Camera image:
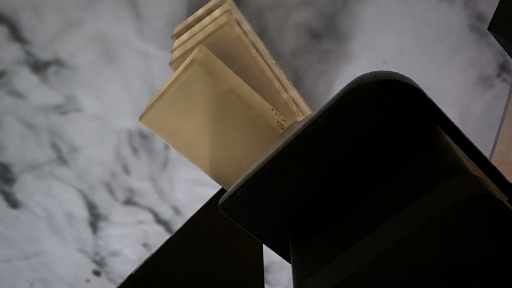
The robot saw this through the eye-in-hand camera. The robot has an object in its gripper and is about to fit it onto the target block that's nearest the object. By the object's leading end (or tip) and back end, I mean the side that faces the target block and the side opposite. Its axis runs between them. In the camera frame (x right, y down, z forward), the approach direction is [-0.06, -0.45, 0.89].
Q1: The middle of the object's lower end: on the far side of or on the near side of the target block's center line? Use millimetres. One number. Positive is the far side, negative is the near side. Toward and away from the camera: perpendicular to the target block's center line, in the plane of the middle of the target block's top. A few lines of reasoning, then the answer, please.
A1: Leading end at (268, 153), target block at (264, 130)
Gap along the axis ≈ 13.0 mm
Pushed straight on, it lands at (265, 135)
Its miss has a component of 4.6 px to the far side
Scale that way ≈ 2.68 px/mm
Offset = 4.6 / 2.68 = 1.7 mm
So: 1.7
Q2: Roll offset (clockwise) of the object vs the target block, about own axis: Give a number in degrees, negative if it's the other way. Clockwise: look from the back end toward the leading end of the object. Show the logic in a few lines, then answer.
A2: Across its leading end, its midline runs from (173, 72) to (349, 221)
Matched to the target block, that would run from (192, 55) to (331, 233)
So it's rolled about 12° counterclockwise
So: -12
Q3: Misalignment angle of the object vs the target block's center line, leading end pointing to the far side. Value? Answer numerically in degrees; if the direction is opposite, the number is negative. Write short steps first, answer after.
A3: If it were straight, the object would be seen about 28° from end-on
It's seen about 29° from end-on
Its back end leans 29 - 28 = 1° to the far side, so its leading end points to the near side
So: -1
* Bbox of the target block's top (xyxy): [165, 18, 349, 219]
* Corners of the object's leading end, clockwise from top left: (201, 42), (377, 200), (322, 242), (148, 101)
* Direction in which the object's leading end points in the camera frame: [0.02, -0.46, 0.89]
